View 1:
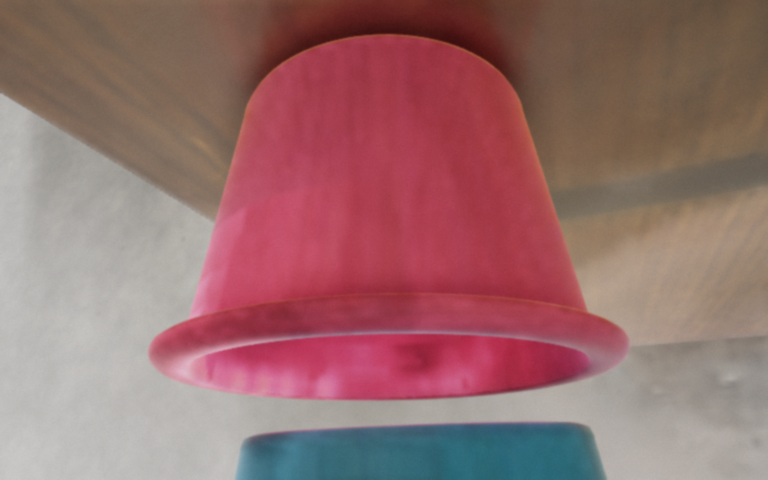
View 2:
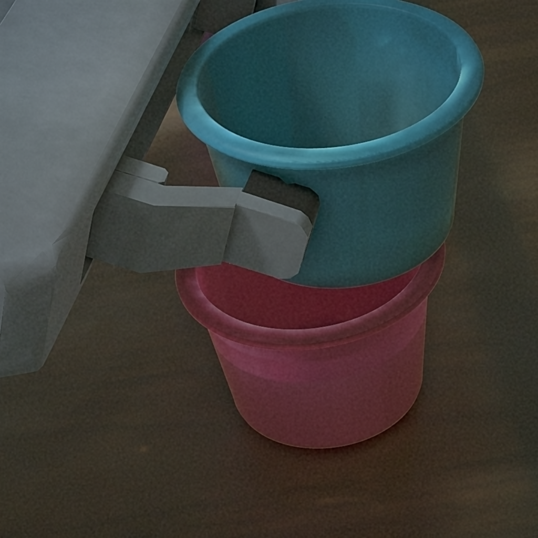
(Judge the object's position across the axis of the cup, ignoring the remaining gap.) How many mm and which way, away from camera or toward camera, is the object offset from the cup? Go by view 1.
9.5 mm away from the camera.
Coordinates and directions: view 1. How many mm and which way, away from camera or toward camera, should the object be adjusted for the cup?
9.5 mm toward the camera.
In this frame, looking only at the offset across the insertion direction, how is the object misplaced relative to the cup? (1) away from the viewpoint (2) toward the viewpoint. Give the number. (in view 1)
1
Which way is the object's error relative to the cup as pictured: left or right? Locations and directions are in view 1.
Right
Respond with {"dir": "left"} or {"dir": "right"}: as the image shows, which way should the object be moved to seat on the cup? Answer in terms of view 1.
{"dir": "left"}
